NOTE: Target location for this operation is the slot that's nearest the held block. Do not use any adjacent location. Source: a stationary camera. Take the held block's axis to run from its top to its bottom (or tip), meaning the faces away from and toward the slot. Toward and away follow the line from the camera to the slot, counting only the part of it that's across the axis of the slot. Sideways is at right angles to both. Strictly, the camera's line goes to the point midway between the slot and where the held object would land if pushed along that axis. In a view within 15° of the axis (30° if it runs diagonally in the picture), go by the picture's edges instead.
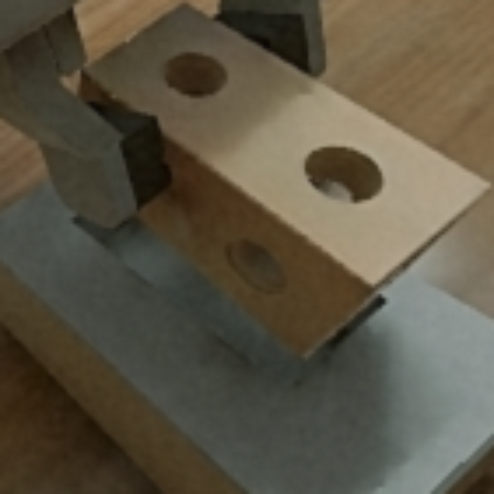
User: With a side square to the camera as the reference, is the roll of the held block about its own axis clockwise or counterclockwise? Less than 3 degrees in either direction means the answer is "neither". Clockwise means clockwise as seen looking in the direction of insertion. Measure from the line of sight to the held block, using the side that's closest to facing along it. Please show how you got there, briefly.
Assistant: Across its bottom, its midline runs from [114, 127] to [355, 315]
Square to the camera, that would run from [86, 156] to [382, 275]
So it's rolled about 21° clockwise
Answer: Clockwise
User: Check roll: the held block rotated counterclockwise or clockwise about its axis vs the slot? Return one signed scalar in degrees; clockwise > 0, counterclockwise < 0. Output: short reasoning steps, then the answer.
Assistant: Across its bottom, its midline runs from [114, 127] to [355, 315]
Matched to the slot, that would run from [115, 126] to [353, 317]
So it's rolled about 1° counterclockwise
Answer: -1
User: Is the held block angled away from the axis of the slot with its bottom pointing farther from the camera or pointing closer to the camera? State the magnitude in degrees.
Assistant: Farther, 7 degrees
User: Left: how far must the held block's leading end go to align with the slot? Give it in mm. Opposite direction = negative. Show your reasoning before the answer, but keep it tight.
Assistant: Bottom at [220, 210], slot at [209, 255]
Gap along the axis ≈ 17.7 mm
Pushed straight in, it lands at [217, 259]
Its miss has a component of 7.6 px right
Scale that way ≈ 4.8 px/mm
Offset = 7.6 / 4.8 = 1.6 mm
Answer: +1.6
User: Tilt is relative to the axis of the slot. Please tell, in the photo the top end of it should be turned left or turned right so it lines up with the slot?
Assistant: left
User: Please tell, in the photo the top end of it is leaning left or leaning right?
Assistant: right
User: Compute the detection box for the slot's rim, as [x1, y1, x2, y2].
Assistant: [69, 158, 389, 389]
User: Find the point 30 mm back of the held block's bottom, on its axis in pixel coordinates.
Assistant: [263, 120]
